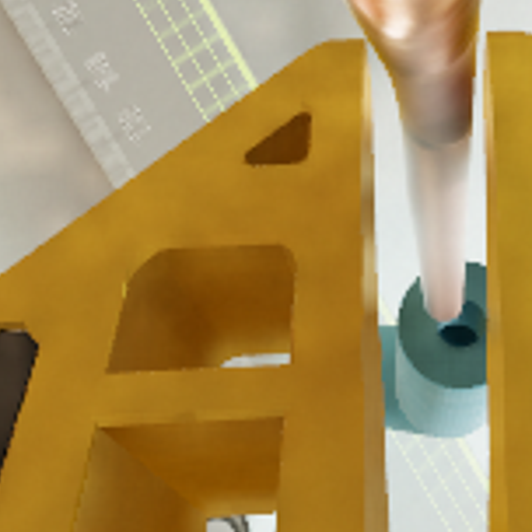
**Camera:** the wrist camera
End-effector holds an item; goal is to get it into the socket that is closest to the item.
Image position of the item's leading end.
(443, 307)
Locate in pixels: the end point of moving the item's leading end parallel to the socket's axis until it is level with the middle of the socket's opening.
(442, 308)
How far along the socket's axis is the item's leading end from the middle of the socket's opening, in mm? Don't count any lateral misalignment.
Unclear from nearly end-on: about 0 to 11 mm. A look from the side would settle it.
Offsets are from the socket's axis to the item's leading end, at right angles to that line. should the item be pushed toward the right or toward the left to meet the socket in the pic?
toward the right
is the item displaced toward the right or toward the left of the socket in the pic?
toward the left
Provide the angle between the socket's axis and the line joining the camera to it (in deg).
14
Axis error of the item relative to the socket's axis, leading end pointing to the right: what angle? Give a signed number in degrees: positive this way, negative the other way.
+1
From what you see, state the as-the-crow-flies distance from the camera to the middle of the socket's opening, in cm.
16.3 cm
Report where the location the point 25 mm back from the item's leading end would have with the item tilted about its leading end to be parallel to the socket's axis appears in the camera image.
(451, 249)
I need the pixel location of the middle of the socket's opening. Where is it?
(461, 322)
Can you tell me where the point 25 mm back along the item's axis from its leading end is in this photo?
(449, 250)
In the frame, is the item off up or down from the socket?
up
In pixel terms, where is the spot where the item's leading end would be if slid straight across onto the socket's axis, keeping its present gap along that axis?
(461, 321)
